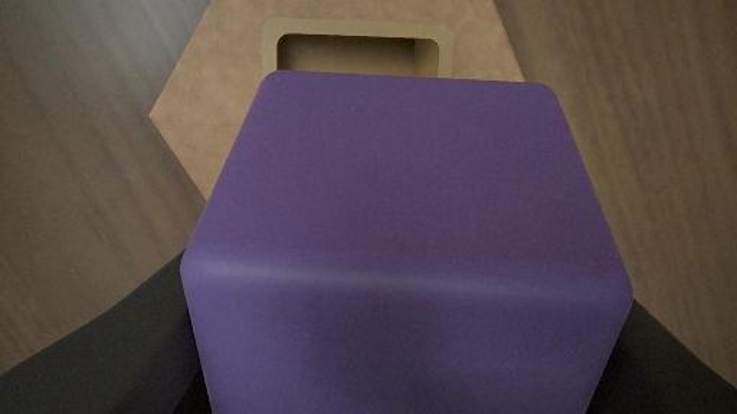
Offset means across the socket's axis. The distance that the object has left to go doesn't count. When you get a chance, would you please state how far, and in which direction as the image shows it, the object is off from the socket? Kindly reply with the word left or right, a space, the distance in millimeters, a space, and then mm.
left 5.3 mm

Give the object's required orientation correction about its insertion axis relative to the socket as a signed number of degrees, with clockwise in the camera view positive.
2°

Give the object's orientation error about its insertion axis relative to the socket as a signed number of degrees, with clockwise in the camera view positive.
-2°

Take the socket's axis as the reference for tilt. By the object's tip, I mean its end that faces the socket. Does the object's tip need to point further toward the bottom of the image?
Yes

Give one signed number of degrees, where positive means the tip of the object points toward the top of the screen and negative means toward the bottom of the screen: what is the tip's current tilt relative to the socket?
18

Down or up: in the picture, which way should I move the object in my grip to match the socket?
down

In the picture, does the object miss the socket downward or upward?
It misses upward in the picture.

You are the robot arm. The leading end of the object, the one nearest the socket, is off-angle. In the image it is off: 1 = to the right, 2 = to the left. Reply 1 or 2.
1

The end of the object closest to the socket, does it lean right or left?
It leans right.

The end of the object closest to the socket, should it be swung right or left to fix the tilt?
It should be swung left.

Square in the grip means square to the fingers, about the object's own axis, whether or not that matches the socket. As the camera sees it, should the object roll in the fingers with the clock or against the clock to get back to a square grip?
with the clock
